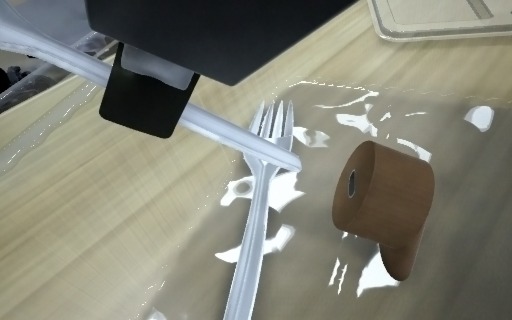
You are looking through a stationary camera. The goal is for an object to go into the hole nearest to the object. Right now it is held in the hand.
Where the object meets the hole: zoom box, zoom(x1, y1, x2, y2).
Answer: zoom(220, 70, 380, 230)
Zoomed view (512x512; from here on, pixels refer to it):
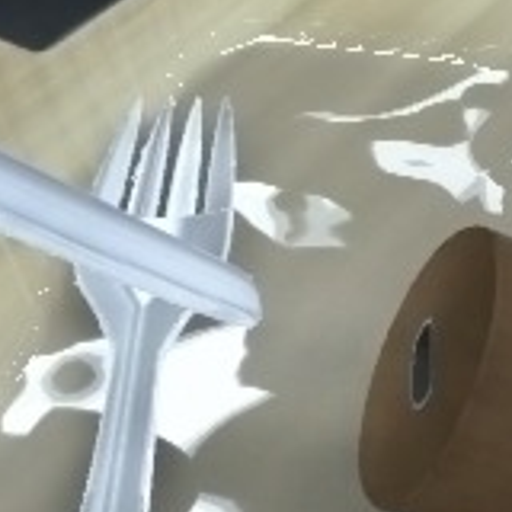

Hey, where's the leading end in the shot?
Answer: (257, 306)

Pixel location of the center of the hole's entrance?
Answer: (421, 365)

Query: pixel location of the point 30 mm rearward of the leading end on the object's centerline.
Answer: (34, 212)

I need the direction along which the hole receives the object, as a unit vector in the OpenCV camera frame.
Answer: [0.94, 0.33, 0.08]

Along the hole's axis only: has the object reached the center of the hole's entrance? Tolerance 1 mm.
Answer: No

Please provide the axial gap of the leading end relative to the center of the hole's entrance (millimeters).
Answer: 19.6 mm

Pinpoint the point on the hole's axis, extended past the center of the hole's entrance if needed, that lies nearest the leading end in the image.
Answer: (262, 308)

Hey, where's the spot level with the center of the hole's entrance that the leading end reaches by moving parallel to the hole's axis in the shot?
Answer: (412, 362)

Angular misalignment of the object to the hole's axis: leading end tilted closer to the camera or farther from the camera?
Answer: Farther

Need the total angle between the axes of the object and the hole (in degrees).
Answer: 21°
